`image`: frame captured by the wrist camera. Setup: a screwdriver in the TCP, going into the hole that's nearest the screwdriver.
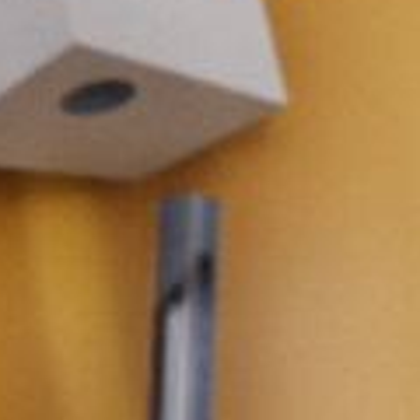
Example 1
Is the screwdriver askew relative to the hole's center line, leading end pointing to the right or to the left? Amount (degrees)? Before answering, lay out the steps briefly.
Leading end at (188, 201)
10 mm back along its center line: (184, 293)
If it were straight, that would be at (210, 290)
The difference has a component of 26.2 px to the left
At about 9.18 px/mm, that's 26.2 / 9.18 = 2.9 mm
Its back end leans asin(2.9 / 10) = 17° that way, so its leading end points to the right
Final answer: Right, 17°

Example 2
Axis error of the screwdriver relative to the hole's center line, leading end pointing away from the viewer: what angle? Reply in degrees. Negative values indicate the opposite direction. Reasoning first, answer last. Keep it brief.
If it were straight, the screwdriver would be seen about 77° from end-on
It's seen about 77° from end-on
Its back end leans 77 - 77 = 0°
Final answer: 0

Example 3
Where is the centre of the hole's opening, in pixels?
(98, 98)

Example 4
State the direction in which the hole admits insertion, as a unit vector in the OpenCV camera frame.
[-0.25, -0.97, -0.02]

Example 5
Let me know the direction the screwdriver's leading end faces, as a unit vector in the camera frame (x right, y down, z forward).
[0.04, -1.00, -0.02]

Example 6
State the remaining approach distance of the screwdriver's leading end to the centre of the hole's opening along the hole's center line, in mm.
13.1 mm

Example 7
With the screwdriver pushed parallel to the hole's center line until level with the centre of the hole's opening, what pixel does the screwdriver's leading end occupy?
(158, 83)
